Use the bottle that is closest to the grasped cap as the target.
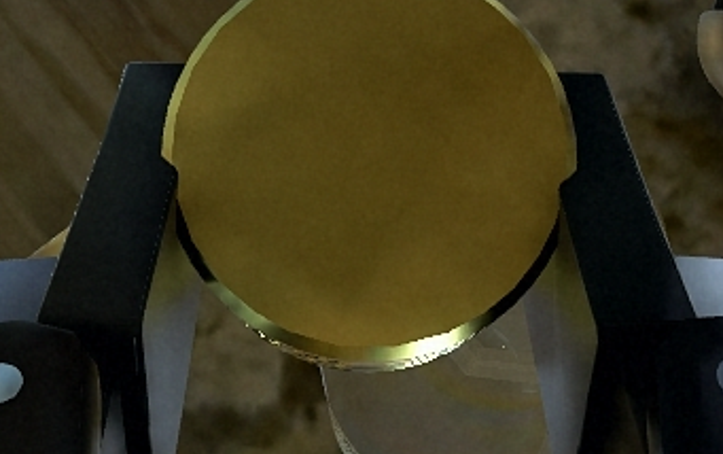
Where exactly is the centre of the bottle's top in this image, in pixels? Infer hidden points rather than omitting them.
(534, 247)

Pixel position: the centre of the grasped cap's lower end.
(367, 191)

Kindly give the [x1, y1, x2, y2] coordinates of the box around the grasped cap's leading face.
[191, 28, 540, 370]

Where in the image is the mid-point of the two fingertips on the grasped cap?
(366, 149)

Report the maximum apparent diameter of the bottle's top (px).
278

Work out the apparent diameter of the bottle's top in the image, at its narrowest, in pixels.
261

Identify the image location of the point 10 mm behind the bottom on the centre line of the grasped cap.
(368, 168)

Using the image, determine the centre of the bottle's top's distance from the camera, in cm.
13.0 cm

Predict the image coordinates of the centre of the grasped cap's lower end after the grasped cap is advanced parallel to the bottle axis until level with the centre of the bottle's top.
(364, 246)

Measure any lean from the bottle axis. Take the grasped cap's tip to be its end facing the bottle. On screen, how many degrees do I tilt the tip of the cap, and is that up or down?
4.8°, down
